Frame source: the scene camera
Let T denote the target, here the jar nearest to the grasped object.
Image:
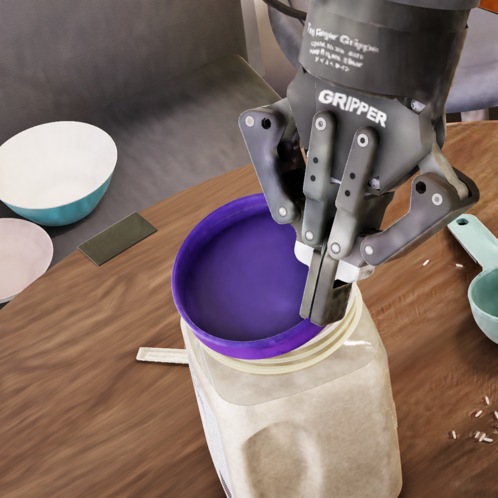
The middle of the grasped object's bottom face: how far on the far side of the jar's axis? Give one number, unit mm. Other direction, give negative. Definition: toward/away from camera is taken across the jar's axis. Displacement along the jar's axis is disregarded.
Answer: -7.8
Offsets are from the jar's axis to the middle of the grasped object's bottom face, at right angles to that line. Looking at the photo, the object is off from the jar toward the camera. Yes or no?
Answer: Yes
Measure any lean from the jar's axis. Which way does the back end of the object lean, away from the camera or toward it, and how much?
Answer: Toward the camera, 10 degrees.
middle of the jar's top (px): (273, 290)
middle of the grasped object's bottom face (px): (265, 283)
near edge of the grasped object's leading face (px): (280, 356)
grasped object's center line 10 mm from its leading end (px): (259, 273)
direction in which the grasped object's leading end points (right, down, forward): [0.29, 0.55, 0.78]
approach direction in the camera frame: [0.14, 0.72, 0.68]
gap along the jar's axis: 13.8 mm
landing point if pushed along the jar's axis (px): (268, 302)
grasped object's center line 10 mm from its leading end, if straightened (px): (262, 270)
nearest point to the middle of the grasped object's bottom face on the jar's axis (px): (270, 272)
